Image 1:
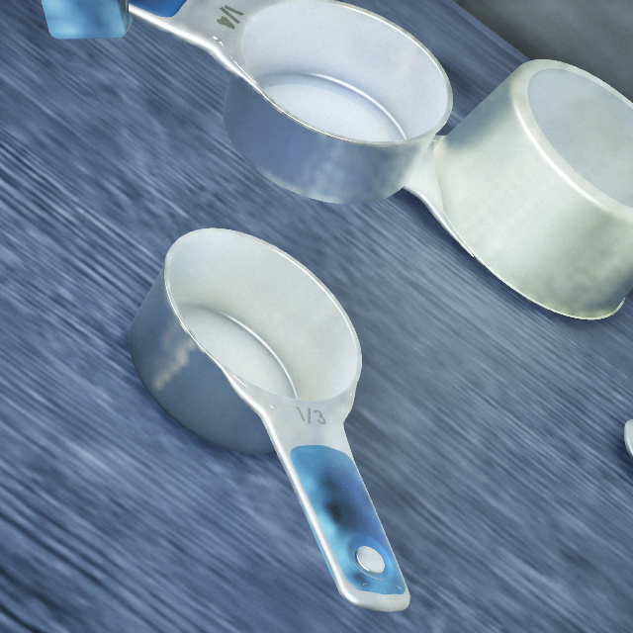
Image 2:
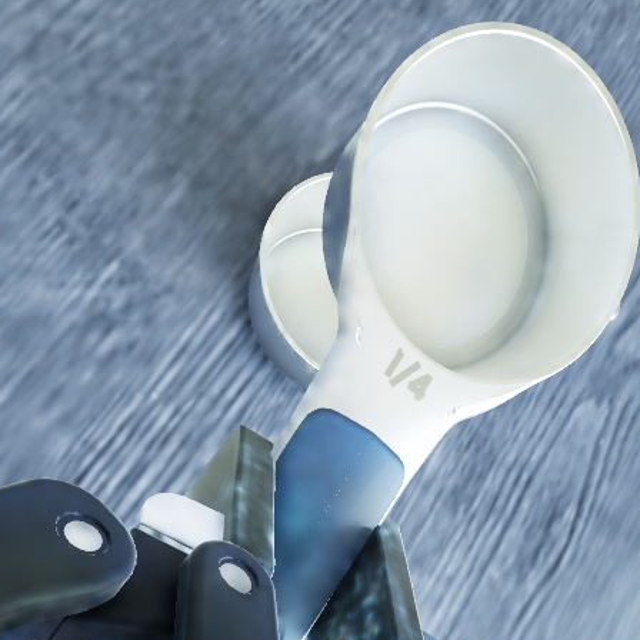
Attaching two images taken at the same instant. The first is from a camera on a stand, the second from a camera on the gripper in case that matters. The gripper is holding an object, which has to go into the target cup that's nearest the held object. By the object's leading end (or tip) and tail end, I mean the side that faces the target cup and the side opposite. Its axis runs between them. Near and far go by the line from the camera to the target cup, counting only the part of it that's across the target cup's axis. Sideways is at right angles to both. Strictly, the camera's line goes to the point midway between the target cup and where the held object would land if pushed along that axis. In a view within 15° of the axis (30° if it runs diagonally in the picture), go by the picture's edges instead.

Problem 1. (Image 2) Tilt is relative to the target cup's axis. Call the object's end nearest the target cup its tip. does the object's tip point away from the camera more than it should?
yes

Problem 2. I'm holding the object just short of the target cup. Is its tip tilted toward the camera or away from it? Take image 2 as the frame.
Away from the camera.

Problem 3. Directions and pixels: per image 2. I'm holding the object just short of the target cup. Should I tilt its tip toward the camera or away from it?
Toward the camera.

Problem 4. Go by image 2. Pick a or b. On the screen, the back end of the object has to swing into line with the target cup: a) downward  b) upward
b

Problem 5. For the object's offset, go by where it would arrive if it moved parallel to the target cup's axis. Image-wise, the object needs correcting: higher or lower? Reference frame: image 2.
Higher

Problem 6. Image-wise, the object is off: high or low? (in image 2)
Low

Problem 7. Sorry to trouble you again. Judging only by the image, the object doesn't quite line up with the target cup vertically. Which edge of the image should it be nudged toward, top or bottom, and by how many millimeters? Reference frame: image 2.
Top, 5.4 mm

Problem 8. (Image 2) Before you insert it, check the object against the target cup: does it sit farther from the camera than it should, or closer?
Closer
